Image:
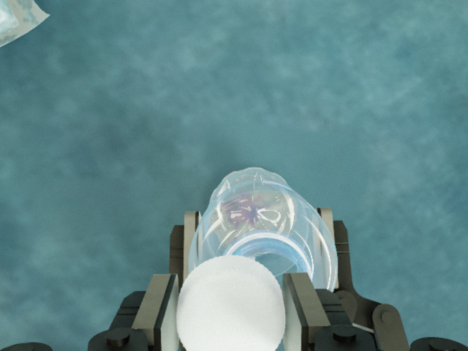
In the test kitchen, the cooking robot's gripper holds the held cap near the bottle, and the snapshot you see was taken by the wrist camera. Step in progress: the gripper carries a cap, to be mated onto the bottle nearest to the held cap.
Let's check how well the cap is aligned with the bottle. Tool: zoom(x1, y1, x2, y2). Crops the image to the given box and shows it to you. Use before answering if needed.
zoom(110, 91, 370, 351)
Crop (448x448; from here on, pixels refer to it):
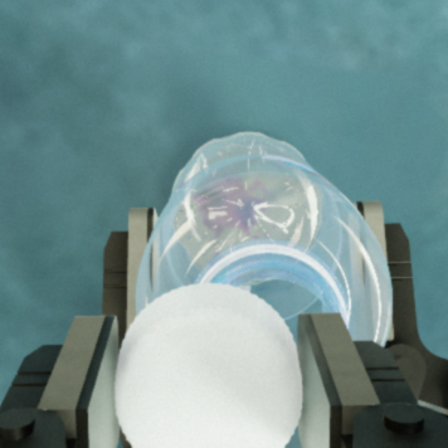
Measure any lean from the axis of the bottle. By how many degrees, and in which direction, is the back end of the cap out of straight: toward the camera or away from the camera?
8°, away from the camera
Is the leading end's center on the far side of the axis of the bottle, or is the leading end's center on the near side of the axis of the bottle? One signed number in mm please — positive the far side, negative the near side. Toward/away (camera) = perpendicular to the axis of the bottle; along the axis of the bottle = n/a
1
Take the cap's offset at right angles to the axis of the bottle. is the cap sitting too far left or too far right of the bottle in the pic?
too far left
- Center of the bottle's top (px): (271, 343)
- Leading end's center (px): (208, 367)
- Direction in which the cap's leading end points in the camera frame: [0.00, -0.21, 0.98]
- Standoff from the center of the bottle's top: 9 mm
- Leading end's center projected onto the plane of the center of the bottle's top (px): (209, 352)
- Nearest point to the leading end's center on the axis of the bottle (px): (273, 358)
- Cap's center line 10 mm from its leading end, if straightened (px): (207, 386)
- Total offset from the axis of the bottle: 12 mm
